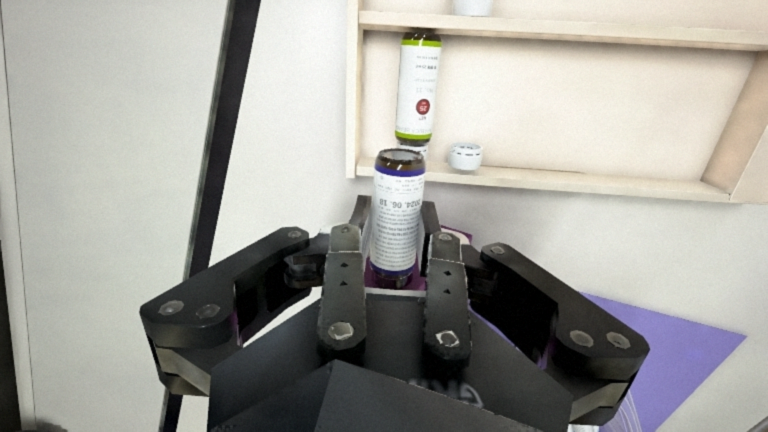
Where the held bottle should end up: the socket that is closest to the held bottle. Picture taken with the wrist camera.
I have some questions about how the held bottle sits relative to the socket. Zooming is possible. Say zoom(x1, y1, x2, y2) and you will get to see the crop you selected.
zoom(300, 150, 530, 380)
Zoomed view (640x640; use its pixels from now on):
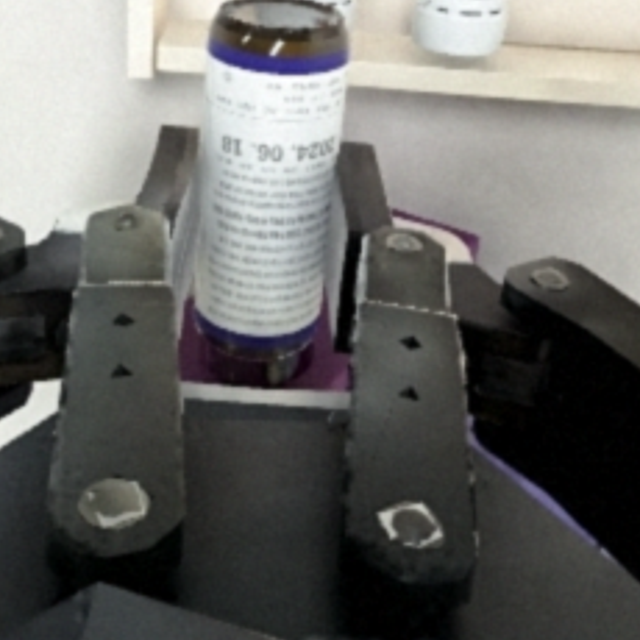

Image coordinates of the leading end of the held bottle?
(252, 358)

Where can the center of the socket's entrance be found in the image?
(254, 348)

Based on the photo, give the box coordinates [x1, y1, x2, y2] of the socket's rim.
[194, 314, 315, 385]

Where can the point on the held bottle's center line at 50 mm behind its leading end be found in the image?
(272, 123)

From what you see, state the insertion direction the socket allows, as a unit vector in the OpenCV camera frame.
[-0.05, 0.90, 0.43]

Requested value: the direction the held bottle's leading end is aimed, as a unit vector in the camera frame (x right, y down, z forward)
[-0.06, 0.90, 0.44]

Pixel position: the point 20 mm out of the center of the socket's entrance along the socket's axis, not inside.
(260, 264)

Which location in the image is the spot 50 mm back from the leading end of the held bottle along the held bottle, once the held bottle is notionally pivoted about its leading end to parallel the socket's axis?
(267, 122)

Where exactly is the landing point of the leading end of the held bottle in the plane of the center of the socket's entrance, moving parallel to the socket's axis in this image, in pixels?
(251, 373)

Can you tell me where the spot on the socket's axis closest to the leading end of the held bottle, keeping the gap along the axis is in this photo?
(255, 333)

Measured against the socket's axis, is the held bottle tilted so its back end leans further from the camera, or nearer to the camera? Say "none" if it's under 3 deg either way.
none

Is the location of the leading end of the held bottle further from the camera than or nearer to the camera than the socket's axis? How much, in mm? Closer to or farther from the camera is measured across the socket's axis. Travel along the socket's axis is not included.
Nearer, 8.9 mm

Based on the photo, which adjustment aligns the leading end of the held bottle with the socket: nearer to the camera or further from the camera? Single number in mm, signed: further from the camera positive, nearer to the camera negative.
8.9
